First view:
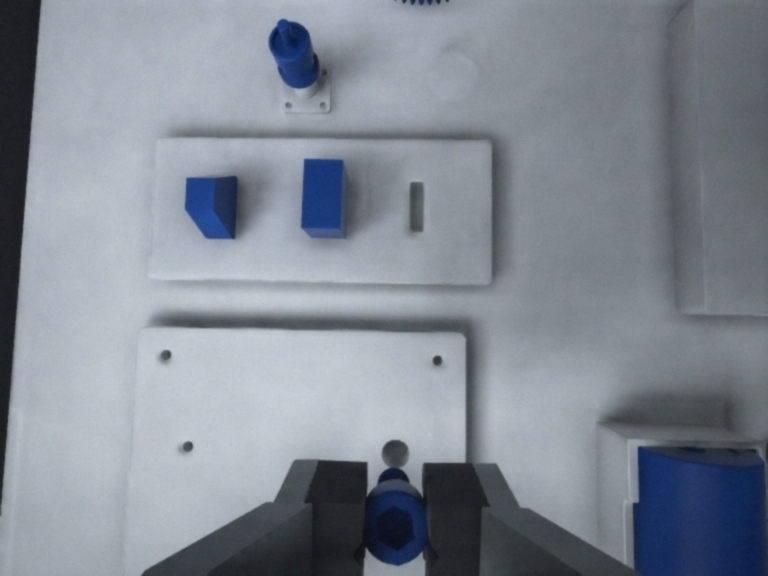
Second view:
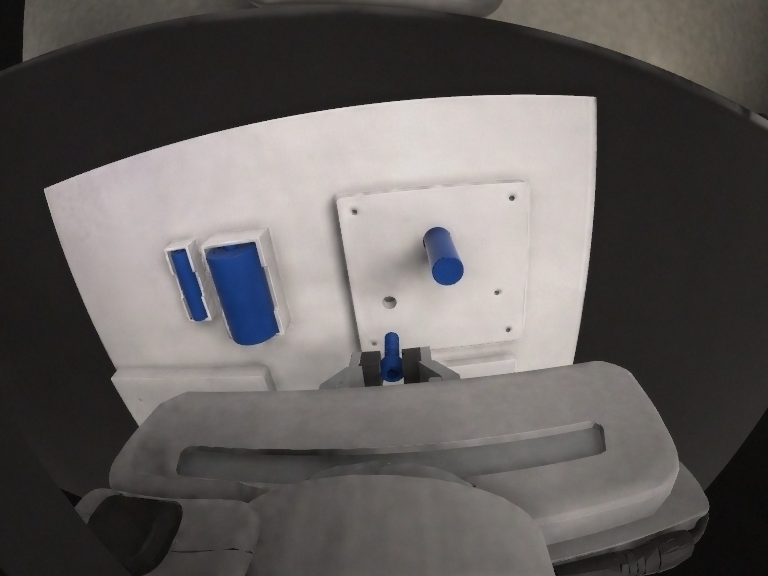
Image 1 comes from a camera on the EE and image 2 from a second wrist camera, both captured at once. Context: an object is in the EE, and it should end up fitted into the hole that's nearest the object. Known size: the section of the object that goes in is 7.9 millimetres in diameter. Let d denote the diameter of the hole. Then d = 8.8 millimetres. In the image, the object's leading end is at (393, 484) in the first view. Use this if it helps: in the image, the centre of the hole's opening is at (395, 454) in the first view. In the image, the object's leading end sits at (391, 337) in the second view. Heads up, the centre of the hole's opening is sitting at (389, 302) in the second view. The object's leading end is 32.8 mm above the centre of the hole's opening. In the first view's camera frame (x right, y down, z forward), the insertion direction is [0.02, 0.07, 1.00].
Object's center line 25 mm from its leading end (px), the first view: (395, 521)
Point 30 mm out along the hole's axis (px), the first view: (396, 494)
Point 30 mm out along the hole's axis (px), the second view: (389, 329)
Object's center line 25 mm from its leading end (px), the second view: (392, 370)
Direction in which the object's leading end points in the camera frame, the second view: [0.00, -0.57, 0.82]
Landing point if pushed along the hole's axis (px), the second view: (391, 307)
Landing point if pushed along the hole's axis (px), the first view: (393, 443)
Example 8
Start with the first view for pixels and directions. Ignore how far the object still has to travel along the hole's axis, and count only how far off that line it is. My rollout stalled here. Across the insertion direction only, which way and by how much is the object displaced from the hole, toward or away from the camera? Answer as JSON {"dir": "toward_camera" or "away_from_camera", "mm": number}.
{"dir": "toward_camera", "mm": 3}
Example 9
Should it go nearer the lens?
No
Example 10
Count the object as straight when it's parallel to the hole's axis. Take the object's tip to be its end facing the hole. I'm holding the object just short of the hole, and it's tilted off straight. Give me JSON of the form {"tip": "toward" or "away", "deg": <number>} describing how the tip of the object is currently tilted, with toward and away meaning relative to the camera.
{"tip": "away", "deg": 7}
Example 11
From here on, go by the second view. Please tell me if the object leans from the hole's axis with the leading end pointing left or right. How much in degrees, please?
0 deg
